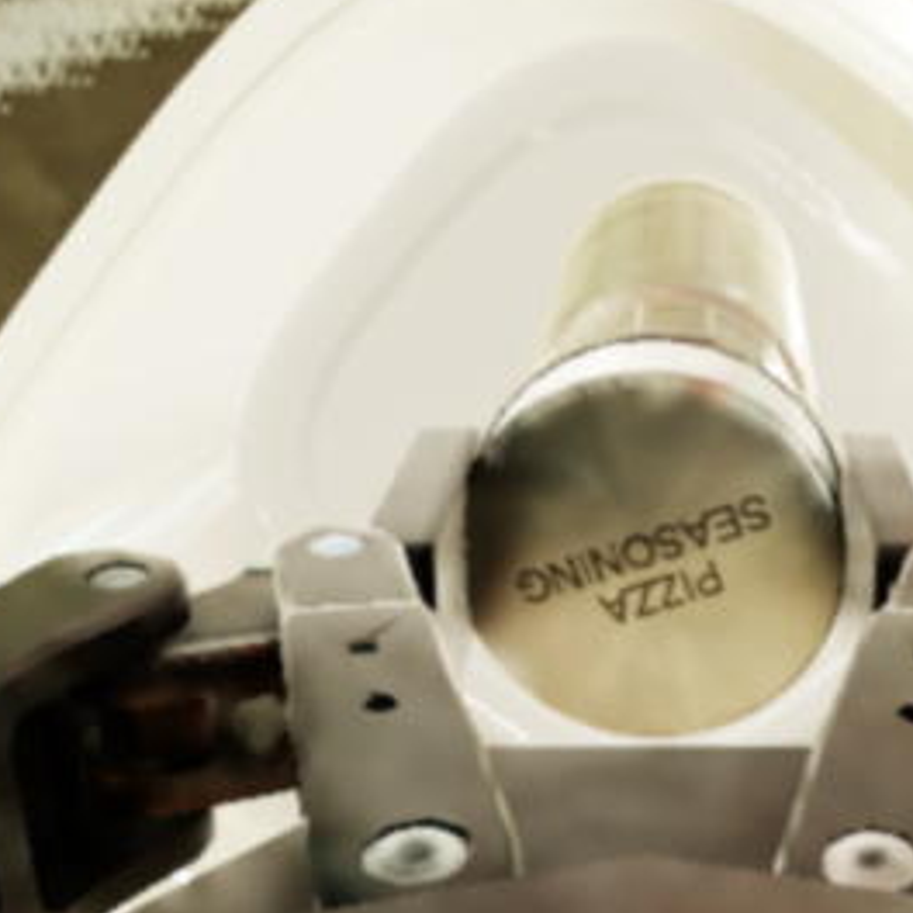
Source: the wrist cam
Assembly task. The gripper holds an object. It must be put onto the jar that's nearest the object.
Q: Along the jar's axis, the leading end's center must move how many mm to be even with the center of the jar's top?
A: 25 mm

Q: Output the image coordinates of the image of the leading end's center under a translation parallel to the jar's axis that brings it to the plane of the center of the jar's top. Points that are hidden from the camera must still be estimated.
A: [664, 441]

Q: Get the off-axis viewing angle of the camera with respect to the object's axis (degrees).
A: 20

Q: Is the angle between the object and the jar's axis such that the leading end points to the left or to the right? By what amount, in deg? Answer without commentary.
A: 2° right

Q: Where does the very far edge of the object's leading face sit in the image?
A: [645, 689]

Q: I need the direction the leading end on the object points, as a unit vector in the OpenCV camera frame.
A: [0.02, -0.38, 0.93]

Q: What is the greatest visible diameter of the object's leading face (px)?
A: 378

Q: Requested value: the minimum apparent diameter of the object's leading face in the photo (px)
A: 354

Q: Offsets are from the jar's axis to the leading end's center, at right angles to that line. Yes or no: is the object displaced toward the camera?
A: Yes

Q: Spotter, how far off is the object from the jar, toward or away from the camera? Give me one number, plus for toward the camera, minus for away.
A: +2 mm

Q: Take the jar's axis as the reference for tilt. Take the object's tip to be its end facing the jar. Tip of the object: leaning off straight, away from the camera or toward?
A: Away

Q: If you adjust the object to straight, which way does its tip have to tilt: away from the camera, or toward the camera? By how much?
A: Toward the camera, 5 degrees

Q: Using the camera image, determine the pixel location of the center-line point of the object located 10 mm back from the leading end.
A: [652, 549]

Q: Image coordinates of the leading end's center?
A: [658, 520]
